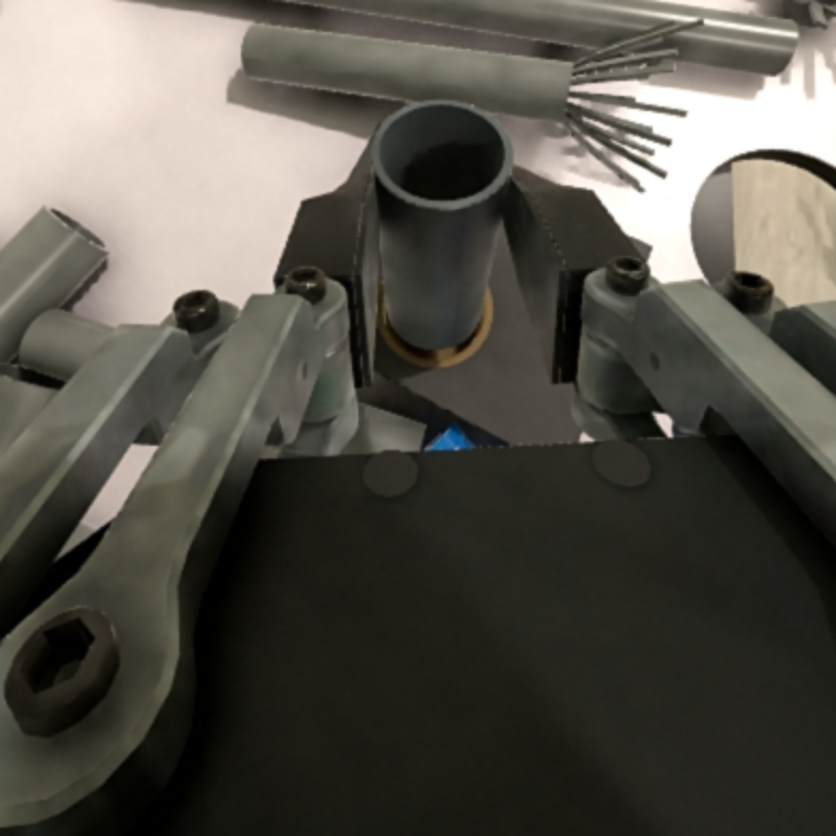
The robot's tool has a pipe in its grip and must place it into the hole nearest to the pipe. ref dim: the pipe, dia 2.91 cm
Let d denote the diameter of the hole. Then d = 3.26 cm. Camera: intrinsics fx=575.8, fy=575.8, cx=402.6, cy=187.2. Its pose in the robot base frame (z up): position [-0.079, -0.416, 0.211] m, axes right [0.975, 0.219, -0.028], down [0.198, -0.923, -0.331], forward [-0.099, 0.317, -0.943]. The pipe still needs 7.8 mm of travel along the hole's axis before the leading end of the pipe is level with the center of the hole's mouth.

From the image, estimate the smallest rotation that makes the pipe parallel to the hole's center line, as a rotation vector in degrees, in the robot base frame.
[17, 3, 0]

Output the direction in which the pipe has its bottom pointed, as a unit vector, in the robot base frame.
[0.06, -0.29, -0.96]

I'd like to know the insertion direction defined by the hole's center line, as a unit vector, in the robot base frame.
[0.00, 0.00, -1.00]

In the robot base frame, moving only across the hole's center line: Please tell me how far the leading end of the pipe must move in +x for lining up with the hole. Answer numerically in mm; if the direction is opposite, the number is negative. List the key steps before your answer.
Move right ≈ 0.1 mm, along [0.98, 0.22, 0.00]
Move down in the image ≈ -0.3 mm, along [0.22, -0.98, 0.00]
x: 0.1 × 0.98 + -0.3 × 0.22 = 0.0 mm
So: 0.0

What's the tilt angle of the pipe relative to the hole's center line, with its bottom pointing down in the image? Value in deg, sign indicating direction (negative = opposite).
17
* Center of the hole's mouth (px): [433, 306]
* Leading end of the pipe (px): [434, 303]
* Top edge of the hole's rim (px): [433, 255]
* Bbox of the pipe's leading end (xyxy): [386, 262, 481, 349]
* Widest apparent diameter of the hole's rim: 104 px
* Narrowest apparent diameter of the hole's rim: 102 px
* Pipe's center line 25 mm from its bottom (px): [436, 264]
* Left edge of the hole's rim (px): [382, 306]
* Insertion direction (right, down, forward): [0.03, 0.33, 0.94]
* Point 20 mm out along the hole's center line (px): [435, 296]
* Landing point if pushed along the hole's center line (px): [433, 307]
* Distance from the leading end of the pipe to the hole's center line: 0.3 mm
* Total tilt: 17°
